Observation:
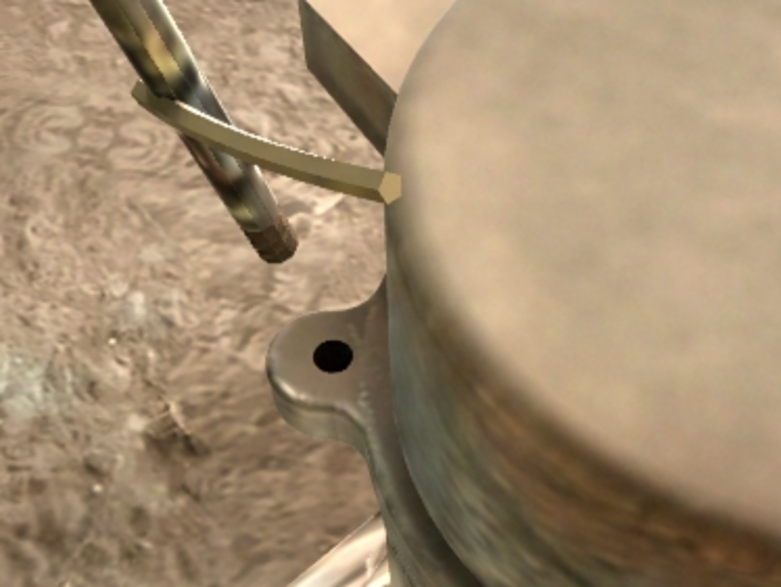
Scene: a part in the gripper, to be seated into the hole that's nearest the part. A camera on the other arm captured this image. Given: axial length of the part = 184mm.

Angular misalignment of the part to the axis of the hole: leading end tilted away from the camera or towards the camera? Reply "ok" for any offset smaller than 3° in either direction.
Away

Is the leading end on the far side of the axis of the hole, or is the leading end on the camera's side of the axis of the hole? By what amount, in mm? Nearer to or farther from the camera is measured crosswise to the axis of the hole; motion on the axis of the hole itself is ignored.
Camera's side, 1.4 mm

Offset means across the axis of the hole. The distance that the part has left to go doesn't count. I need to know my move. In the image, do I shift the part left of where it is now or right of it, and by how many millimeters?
Right of it, 4.5 mm

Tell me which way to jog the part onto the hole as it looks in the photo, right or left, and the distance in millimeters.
Right, 4.5 millimeters

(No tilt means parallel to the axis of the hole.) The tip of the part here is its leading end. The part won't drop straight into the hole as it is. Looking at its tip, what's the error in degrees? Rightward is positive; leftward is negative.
+12°

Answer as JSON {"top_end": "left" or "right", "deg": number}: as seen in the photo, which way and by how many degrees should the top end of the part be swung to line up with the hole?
{"top_end": "right", "deg": 12}

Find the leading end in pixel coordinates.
(279, 247)

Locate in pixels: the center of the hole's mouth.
(333, 356)

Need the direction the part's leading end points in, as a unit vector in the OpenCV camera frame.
[0.15, 0.33, 0.93]

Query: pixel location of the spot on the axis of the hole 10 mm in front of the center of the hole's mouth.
(326, 315)

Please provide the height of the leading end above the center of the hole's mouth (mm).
27.0 mm

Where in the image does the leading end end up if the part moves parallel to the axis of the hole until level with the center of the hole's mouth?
(303, 369)
